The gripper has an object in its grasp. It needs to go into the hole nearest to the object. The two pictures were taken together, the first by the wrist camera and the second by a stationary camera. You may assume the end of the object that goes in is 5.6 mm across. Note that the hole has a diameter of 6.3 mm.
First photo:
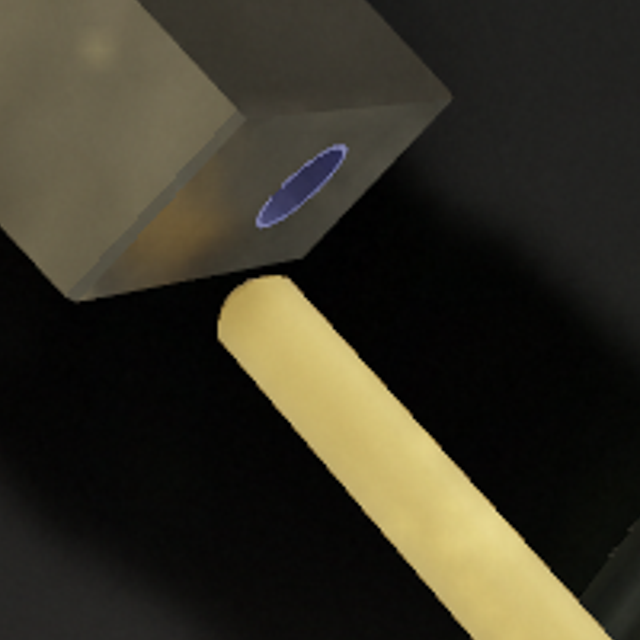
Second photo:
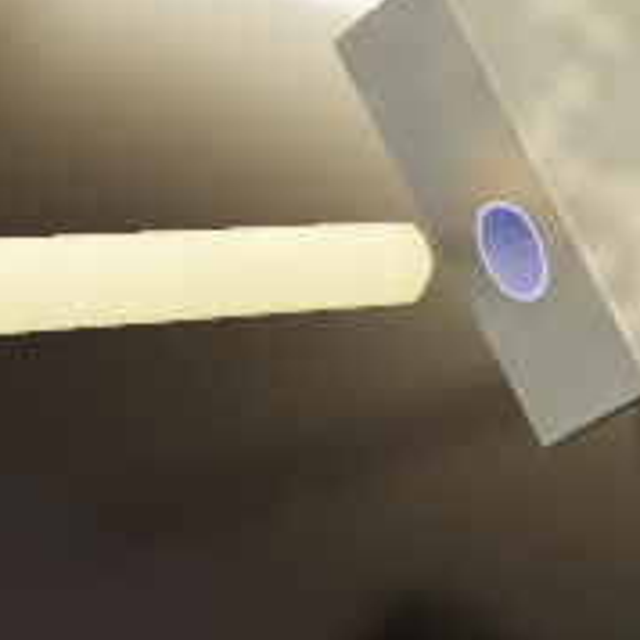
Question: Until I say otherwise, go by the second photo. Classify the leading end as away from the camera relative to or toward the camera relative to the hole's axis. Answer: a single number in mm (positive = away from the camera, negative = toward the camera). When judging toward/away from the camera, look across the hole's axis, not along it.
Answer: 6.5
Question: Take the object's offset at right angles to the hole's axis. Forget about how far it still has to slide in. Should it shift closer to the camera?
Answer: Yes
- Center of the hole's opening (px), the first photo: (301, 186)
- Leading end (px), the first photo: (245, 299)
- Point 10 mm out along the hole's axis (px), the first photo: (417, 312)
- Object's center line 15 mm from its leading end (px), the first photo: (398, 475)
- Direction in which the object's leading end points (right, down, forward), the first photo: [-0.64, -0.69, 0.34]
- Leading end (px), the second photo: (417, 261)
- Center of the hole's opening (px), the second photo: (511, 250)
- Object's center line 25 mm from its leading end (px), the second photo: (88, 280)
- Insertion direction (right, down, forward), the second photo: [0.73, -0.36, 0.59]
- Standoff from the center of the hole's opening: 2.8 mm
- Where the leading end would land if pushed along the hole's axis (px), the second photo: (449, 247)
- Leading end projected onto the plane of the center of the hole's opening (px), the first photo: (213, 264)
